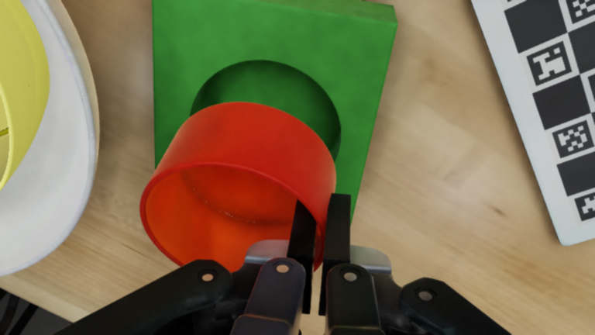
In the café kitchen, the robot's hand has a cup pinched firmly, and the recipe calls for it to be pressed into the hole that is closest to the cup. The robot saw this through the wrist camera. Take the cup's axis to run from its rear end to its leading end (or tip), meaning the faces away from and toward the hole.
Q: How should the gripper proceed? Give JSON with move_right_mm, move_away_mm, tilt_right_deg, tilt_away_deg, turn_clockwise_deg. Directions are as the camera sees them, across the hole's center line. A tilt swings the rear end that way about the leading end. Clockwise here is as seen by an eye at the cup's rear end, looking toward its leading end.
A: {"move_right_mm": -0.8, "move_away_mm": 2.8, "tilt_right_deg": -1, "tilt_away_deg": -13, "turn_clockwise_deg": 0}
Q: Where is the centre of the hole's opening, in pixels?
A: (264, 134)
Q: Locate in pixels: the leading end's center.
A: (254, 166)
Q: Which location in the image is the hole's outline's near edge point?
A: (289, 65)
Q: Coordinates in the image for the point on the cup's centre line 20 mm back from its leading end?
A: (242, 204)
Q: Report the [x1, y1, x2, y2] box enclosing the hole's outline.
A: [189, 60, 340, 197]
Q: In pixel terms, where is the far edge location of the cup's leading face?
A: (236, 214)
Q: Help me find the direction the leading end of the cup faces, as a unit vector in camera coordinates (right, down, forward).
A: [0.16, -0.67, 0.72]
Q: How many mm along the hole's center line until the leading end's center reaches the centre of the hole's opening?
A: 31.4 mm
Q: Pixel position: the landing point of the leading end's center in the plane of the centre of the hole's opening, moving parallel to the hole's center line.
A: (268, 129)
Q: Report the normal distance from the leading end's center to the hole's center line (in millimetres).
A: 2.9 mm
